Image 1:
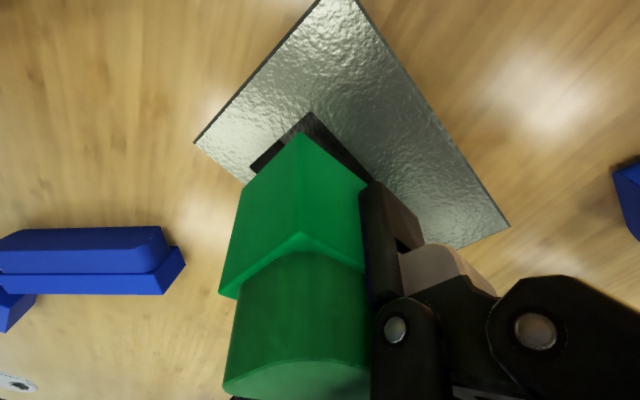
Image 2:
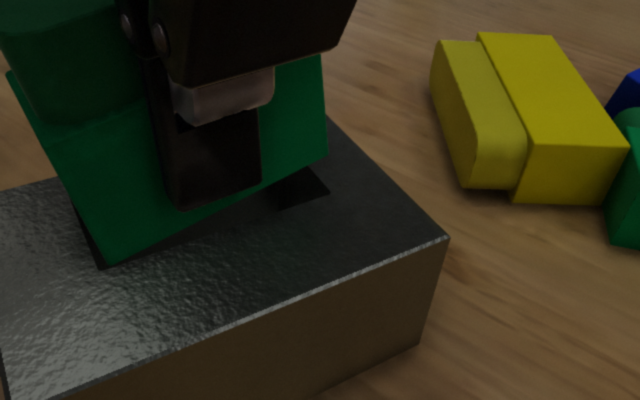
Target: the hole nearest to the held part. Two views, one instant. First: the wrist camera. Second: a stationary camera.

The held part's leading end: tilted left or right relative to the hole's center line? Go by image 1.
Left
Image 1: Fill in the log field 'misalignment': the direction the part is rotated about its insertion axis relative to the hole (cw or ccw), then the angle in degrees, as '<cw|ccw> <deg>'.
ccw 4
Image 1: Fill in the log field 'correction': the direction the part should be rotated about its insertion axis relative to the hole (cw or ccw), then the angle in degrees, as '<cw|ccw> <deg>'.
cw 4
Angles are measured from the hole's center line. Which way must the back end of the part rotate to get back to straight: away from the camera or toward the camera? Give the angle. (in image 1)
Toward the camera, 6°
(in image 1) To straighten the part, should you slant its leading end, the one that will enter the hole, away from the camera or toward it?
away
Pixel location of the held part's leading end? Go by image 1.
(336, 208)
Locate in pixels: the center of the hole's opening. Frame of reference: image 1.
(337, 197)
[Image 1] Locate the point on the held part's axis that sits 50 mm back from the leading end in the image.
(355, 354)
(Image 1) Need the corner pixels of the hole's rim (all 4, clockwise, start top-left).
(248, 166), (310, 110), (417, 225), (355, 257)
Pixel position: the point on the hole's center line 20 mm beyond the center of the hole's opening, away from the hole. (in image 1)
(335, 233)
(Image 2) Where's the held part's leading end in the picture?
(200, 172)
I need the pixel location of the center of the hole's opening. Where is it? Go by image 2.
(202, 192)
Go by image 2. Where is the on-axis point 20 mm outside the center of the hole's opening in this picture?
(196, 132)
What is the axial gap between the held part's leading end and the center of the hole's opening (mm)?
6.8 mm
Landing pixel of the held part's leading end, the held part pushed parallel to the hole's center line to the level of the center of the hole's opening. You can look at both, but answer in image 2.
(202, 191)
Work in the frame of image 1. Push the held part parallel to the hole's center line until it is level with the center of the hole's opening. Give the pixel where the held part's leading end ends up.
(336, 197)
